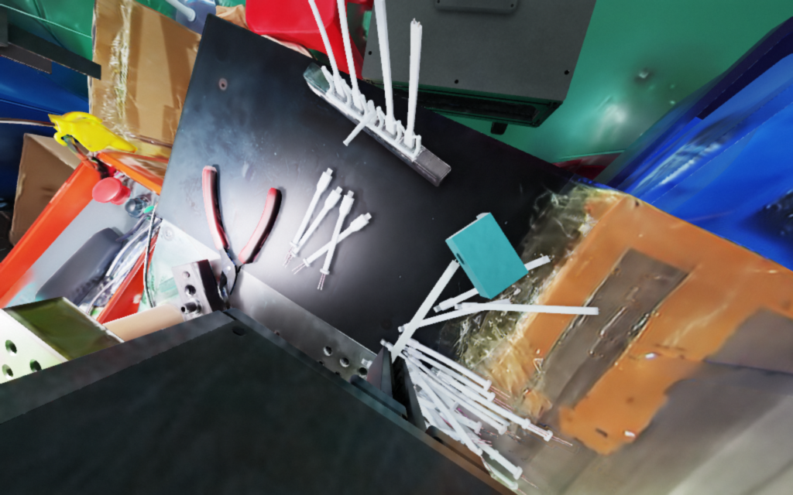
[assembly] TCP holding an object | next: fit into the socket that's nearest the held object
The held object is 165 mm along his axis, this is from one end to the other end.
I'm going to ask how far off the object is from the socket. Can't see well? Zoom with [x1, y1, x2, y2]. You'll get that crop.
[400, 220, 500, 320]
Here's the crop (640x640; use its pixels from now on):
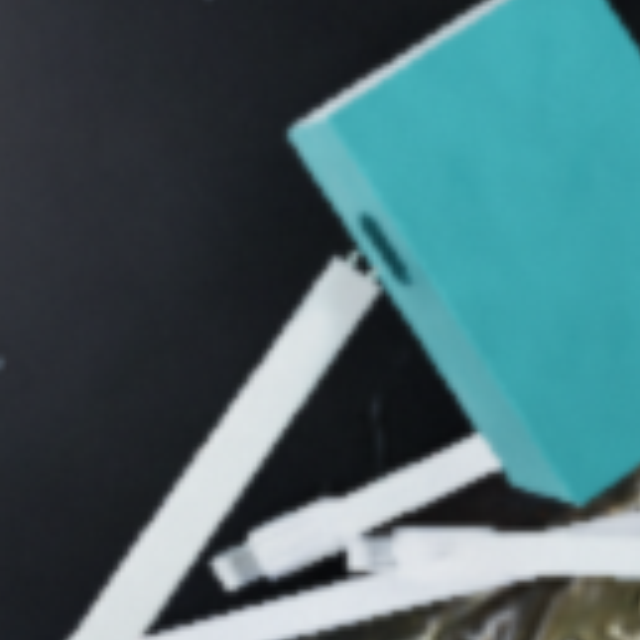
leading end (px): (367, 259)
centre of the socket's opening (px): (385, 249)
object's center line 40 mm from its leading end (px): (186, 534)
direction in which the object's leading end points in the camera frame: [0.56, -0.83, 0.08]
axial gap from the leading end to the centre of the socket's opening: 4.0 mm
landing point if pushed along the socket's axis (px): (394, 241)

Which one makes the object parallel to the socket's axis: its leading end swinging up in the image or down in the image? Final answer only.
down

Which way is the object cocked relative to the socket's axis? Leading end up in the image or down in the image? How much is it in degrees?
up, 22 degrees

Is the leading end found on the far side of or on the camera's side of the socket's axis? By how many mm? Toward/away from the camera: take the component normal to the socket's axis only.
camera's side, 4.6 mm

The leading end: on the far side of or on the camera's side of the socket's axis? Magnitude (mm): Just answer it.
camera's side, 4.6 mm

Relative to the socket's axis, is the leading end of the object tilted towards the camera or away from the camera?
towards

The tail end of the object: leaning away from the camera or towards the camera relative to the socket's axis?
away
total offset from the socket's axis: 4.6 mm
